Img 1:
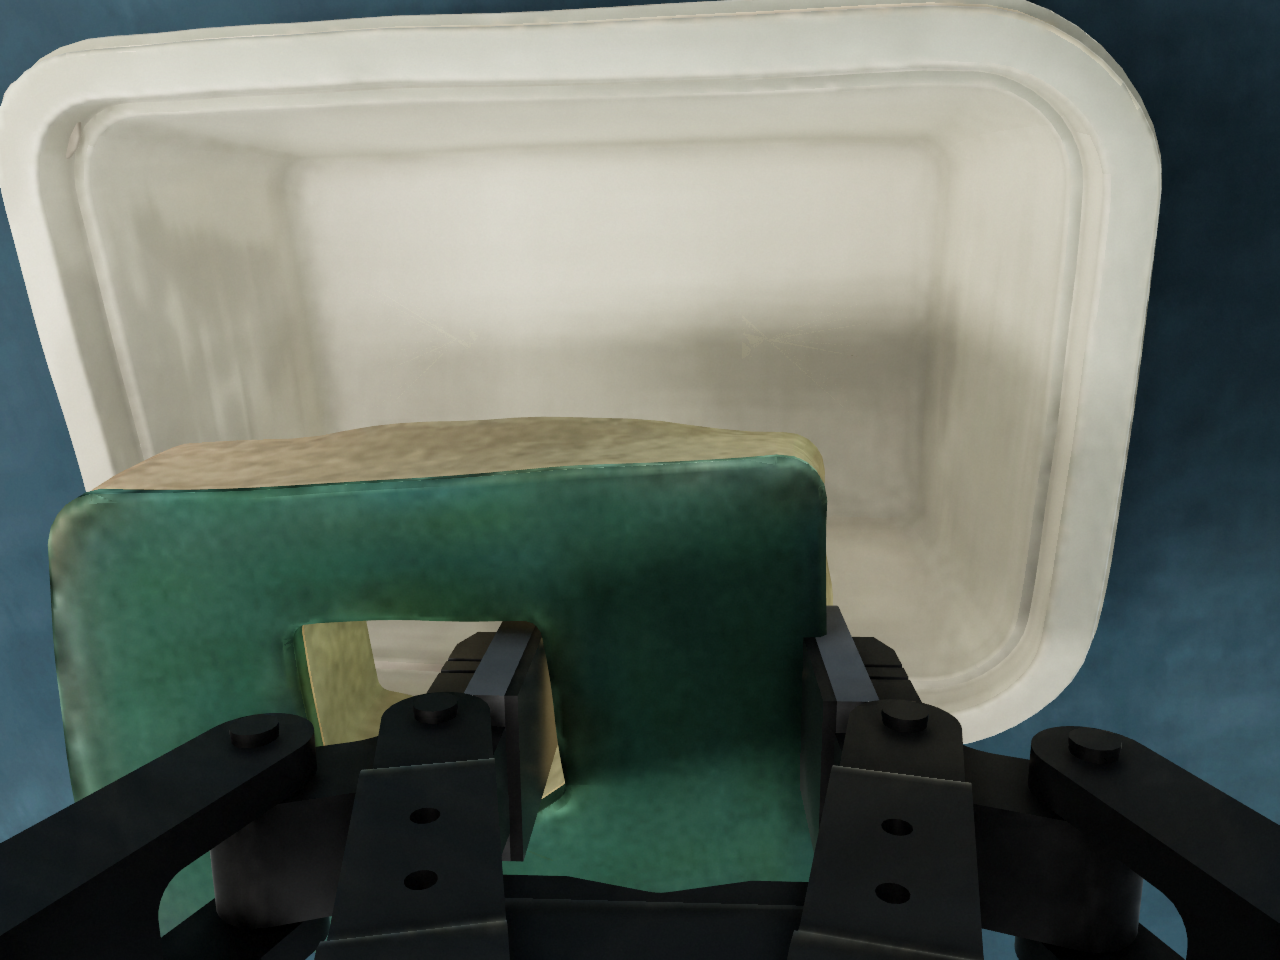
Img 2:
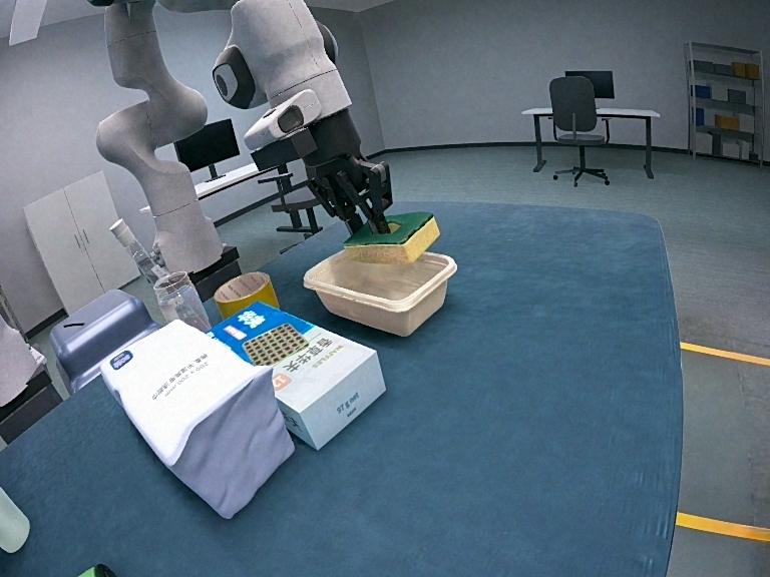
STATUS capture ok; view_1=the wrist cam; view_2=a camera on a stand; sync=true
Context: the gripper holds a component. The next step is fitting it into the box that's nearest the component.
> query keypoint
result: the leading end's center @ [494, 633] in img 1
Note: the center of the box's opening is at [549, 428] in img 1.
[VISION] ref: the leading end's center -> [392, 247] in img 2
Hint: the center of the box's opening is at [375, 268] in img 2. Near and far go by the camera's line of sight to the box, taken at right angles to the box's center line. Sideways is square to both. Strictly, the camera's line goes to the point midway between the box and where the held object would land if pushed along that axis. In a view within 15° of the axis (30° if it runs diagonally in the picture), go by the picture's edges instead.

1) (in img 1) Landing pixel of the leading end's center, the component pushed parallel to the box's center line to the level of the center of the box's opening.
[520, 584]
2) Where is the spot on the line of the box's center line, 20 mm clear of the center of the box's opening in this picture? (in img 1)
[519, 474]
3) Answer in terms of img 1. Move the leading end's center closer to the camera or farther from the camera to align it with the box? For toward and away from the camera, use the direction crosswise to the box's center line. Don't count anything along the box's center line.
Closer
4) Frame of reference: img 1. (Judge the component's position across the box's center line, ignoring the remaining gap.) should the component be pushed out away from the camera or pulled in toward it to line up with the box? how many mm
pulled in toward the camera, 29.8 mm
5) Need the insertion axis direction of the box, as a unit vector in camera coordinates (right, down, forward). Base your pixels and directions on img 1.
[0.15, -0.39, 0.91]
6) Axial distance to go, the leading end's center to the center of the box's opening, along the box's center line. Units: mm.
17.0 mm
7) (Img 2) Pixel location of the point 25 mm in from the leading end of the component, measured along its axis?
[385, 231]
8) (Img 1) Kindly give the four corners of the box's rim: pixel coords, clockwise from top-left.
[14, 94], [1124, 55], [1031, 729], [165, 678]
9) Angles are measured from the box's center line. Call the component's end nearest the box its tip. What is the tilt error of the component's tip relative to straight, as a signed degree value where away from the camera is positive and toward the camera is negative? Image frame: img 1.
+12°
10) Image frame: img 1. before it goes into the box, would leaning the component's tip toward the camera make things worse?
no
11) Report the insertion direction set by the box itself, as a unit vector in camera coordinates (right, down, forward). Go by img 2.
[0.18, 0.87, 0.46]
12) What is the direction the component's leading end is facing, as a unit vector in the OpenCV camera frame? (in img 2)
[0.37, 0.78, 0.50]
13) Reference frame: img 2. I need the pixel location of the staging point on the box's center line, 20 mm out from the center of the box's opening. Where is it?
[372, 254]
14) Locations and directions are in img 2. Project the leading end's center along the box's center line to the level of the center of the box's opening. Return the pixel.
[394, 259]
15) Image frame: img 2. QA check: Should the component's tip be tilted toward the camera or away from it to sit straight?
The tip should be tilted 4° toward the camera.
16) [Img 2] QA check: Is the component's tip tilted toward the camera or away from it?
The tip is tilted 4° away from the camera.
